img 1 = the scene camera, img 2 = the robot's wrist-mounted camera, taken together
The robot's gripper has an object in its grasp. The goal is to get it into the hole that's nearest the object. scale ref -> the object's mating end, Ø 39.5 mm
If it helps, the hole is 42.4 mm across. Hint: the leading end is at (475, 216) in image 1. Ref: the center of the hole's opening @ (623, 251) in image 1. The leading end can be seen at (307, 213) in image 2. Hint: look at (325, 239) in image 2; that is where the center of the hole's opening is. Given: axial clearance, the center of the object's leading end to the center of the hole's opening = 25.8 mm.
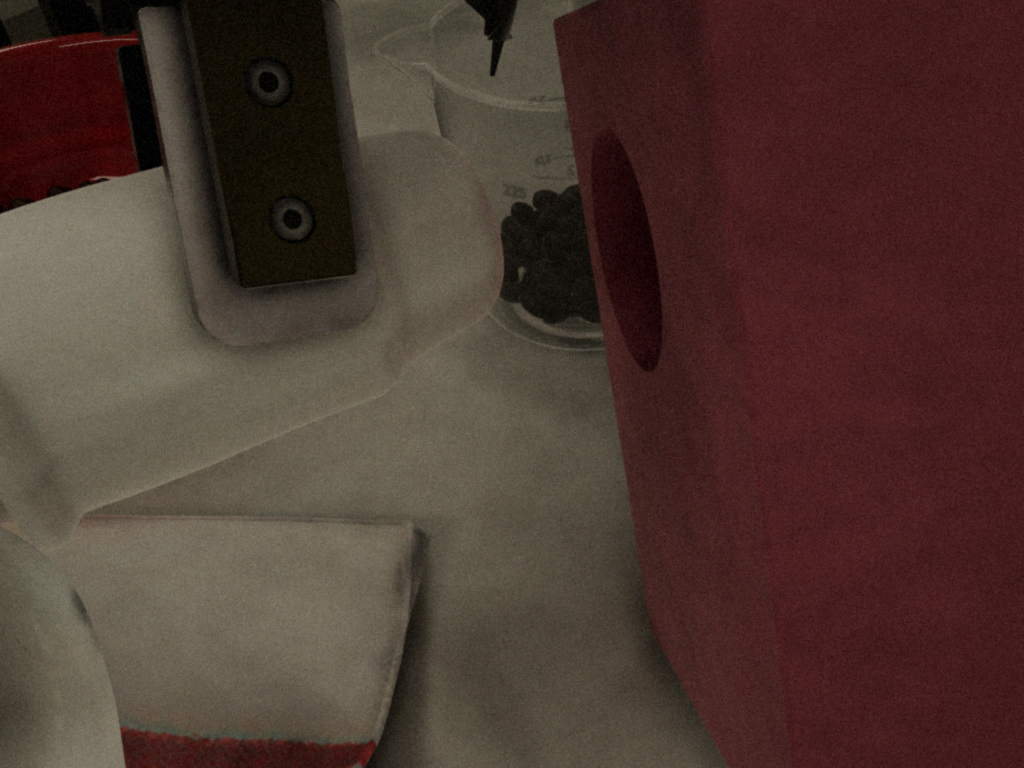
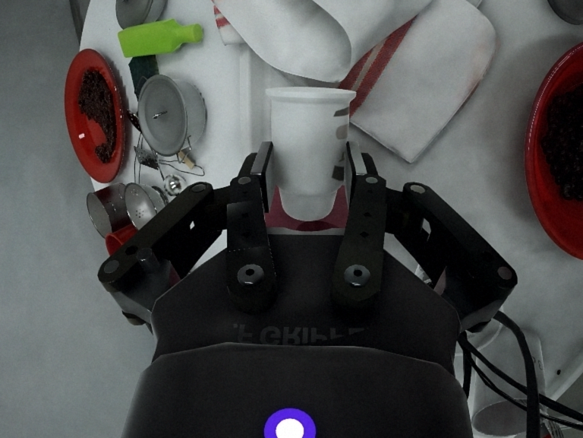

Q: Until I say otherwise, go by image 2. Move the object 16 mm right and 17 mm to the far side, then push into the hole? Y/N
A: No. Tilt the object's back end 14 degrees right and 3 degrees to the near side, pivoting on its leading end. Then make that move, and slide it straight in.
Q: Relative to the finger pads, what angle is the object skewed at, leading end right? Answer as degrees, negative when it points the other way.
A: -2
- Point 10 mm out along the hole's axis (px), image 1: (567, 263)
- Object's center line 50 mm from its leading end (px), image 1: (141, 332)
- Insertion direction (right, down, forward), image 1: [0.97, -0.21, 0.09]
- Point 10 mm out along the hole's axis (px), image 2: (329, 227)
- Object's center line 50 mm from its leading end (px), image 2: (309, 128)
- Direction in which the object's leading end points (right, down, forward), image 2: [-0.01, 0.88, 0.48]
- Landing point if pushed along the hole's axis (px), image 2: (296, 245)
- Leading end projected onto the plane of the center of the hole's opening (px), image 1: (643, 182)
